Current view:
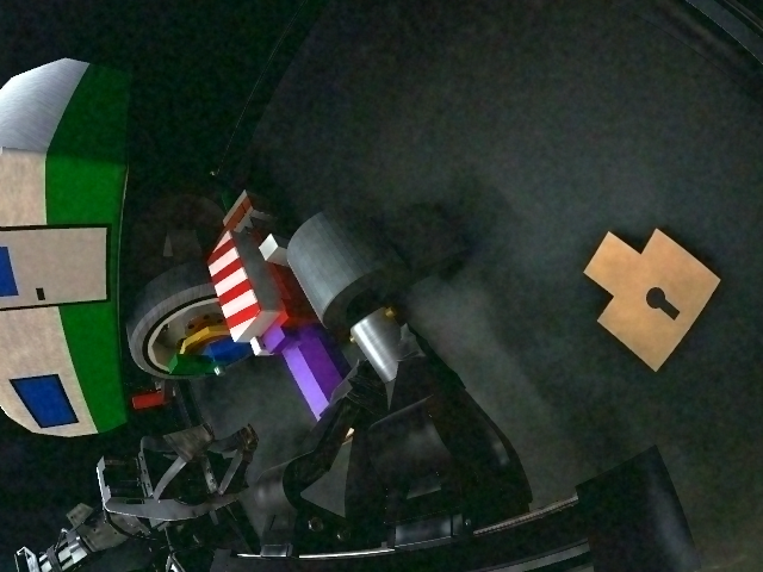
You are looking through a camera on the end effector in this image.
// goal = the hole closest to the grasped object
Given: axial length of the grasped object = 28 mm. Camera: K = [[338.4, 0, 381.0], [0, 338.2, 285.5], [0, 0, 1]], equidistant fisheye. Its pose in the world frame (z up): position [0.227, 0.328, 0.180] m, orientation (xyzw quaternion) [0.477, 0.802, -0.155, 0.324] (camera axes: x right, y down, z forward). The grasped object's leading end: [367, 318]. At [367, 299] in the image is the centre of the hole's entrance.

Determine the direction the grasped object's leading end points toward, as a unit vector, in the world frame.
[-0.47, -0.86, 0.20]
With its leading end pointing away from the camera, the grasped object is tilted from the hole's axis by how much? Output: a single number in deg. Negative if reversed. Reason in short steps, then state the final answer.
Leading end at [367, 318]
20 mm back along its center line: [392, 356]
If it were straight, that would be at [391, 355]
The difference has a component of 2.8 px further from the camera
At about 0.54 px/mm, that's 2.8 / 0.54 = 5.2 mm
Its tail end leans asin(5.2 / 20) = 15° that way, so its leading end points nearer to the camera
Answer: -15
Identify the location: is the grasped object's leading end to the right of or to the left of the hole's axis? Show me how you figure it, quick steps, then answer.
Leading end at [367, 318], hole at [367, 299]
Gap along the axis ≈ 8.2 mm
Pushed straight in, it lands at [358, 303]
Its miss has a component of 10.2 px to the left
Scale that way ≈ 2.21 px/mm
Offset = 10.2 / 2.21 = 4.6 mm
Answer: left
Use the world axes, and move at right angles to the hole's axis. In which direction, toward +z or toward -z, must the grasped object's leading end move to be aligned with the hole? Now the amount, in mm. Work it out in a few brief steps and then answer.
Move to the right ≈ 4.6 mm, along [-0.73, 0.24, -0.64]
Move further from the camera ≈ 2.2 mm, along [0.61, -0.21, -0.77]
z: 4.6 × -0.64 + 2.2 × -0.77 = -4.6 mm
Answer: 4.6 mm -z
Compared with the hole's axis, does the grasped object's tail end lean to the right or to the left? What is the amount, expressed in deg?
0°
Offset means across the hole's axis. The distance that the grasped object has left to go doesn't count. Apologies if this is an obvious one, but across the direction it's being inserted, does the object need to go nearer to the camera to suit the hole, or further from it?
further
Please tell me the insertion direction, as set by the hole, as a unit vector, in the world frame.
[-0.32, -0.95, 0.00]
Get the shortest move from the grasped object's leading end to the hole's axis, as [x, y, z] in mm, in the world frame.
[-2.0, 0.7, -4.7]
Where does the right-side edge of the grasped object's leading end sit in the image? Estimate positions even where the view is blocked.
[385, 306]
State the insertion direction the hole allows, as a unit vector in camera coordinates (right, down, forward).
[-0.52, -0.75, 0.41]
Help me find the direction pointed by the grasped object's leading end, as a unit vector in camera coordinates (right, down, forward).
[-0.55, -0.82, 0.16]
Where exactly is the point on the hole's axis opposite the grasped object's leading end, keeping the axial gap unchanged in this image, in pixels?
[377, 313]
